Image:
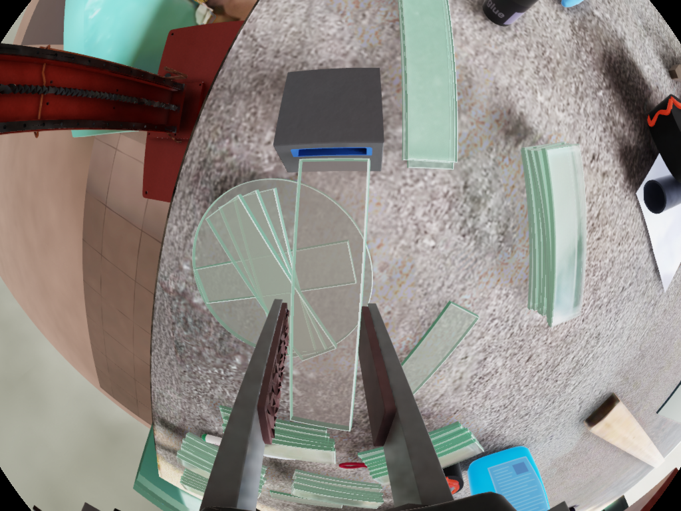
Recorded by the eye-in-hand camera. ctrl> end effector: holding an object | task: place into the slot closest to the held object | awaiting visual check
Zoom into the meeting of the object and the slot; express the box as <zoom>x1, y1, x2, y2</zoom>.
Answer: <zoom>100, 70, 460, 430</zoom>
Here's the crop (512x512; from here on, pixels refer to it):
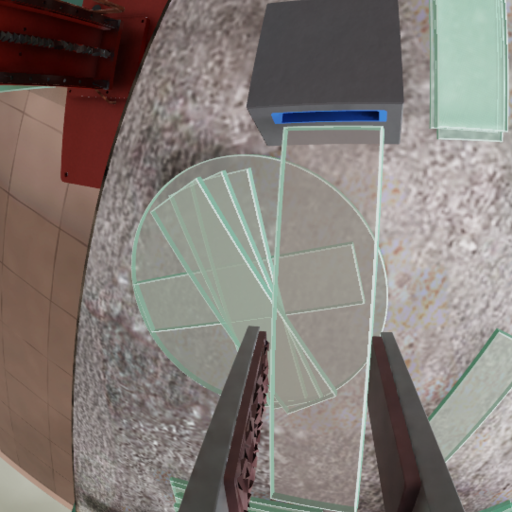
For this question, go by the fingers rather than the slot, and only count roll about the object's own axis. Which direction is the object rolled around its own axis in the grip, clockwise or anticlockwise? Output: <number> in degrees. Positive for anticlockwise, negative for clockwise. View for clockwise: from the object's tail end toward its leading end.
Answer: 15
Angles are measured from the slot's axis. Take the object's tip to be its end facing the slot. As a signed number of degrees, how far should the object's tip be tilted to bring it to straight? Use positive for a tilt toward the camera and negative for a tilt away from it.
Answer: -14°
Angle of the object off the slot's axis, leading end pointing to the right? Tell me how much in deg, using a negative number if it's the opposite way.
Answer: 1
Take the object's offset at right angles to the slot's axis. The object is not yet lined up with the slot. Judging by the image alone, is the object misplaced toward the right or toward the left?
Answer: Toward the right
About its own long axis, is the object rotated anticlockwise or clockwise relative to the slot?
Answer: anticlockwise
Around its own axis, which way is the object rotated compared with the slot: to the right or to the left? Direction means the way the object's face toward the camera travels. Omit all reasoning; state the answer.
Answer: left
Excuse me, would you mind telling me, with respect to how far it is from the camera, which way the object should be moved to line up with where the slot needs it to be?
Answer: Farther from the camera
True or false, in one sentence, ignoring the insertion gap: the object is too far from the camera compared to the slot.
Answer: False, it is not too far from the camera.
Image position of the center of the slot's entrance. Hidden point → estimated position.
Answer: [328, 116]
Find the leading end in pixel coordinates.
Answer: [333, 127]
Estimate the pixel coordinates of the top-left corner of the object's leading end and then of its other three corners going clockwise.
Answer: [283, 126], [382, 125], [384, 130], [287, 130]
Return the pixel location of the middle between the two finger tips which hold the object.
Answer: [319, 360]
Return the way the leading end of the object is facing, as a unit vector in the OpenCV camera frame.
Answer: [0.06, -1.00, -0.04]
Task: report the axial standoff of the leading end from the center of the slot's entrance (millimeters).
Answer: 5.1 mm
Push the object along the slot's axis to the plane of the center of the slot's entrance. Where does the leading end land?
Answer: [334, 113]
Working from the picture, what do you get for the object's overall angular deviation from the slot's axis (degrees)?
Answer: 14°
